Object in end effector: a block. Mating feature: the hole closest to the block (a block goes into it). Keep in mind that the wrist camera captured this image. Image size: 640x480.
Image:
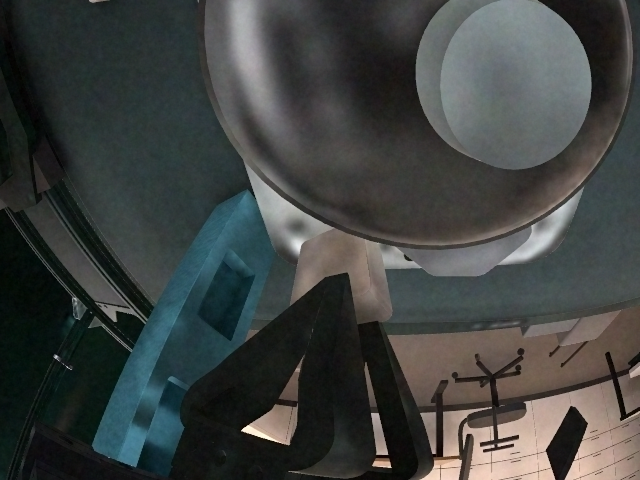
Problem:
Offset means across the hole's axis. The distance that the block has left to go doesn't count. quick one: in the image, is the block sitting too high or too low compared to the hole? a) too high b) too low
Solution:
b
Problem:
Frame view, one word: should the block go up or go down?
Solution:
up
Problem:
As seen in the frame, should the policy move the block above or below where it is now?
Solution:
Above
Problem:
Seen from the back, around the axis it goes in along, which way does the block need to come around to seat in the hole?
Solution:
Clockwise
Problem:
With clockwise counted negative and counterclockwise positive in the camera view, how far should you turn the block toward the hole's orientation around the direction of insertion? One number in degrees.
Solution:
-2°
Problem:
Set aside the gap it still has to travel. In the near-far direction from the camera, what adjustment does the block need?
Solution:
Move it nearer the camera.
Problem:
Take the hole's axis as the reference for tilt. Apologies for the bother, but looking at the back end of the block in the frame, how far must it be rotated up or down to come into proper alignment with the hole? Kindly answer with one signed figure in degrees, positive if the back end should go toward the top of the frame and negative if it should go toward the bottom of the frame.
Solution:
-4°
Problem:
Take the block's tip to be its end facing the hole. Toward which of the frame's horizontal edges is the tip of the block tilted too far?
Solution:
Toward the bottom edge
